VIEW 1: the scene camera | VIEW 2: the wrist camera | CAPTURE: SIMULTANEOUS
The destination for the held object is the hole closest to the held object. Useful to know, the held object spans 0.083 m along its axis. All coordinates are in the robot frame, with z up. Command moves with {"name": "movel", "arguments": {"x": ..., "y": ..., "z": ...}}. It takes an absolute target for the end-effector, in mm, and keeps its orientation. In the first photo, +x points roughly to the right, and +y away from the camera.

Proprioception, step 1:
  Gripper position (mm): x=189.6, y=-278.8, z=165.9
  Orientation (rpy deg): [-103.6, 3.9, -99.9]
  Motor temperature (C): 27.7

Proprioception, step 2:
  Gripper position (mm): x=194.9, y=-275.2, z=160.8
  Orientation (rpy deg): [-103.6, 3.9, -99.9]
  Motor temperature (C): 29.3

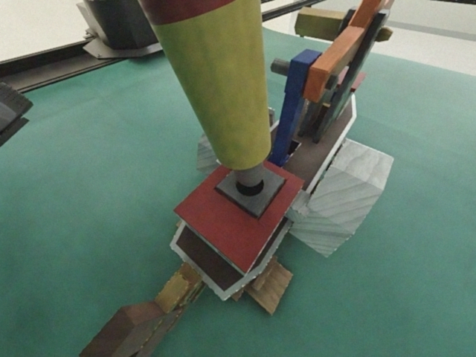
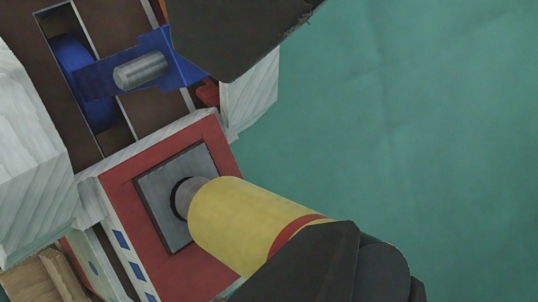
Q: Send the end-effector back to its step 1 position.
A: {"name": "movel", "arguments": {"x": 189.6, "y": -278.8, "z": 165.9}}
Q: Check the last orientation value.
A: [-103.6, 3.9, -99.9]
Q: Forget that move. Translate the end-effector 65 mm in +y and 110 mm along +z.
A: {"name": "movel", "arguments": {"x": 194.9, "y": -210.2, "z": 270.8}}
